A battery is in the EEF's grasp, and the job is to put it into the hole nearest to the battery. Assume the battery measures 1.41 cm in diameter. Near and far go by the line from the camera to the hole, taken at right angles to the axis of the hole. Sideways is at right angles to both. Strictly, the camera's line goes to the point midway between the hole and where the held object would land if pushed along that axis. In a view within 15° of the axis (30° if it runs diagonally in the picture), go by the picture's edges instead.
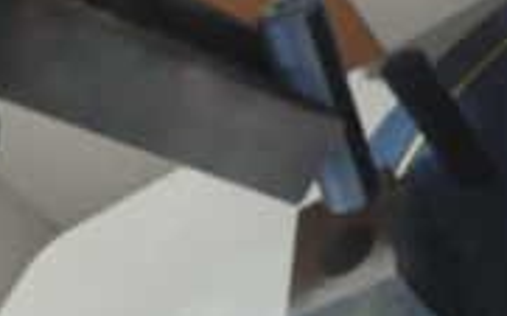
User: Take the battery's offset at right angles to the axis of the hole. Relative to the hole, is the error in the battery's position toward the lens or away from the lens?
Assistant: Away from the lens

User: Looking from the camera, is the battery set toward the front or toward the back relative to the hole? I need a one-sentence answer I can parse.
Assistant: It is set toward the back.

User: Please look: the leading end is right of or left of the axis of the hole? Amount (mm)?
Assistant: Right, 9.7 mm

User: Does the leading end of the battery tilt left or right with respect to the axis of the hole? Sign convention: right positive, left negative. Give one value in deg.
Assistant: -16.7

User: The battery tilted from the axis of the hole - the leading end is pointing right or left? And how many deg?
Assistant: Left, 16.7°
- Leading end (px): (353, 195)
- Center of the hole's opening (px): (346, 249)
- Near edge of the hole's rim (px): (359, 266)
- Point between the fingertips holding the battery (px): (321, 134)
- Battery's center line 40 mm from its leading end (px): (300, 43)
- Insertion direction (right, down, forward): [0.57, 0.71, 0.43]
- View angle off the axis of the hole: 54.8°
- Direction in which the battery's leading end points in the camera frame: [0.29, 0.83, 0.47]
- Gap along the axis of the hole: 8.2 mm
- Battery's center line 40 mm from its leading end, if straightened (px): (248, 69)
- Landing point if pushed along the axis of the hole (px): (371, 217)
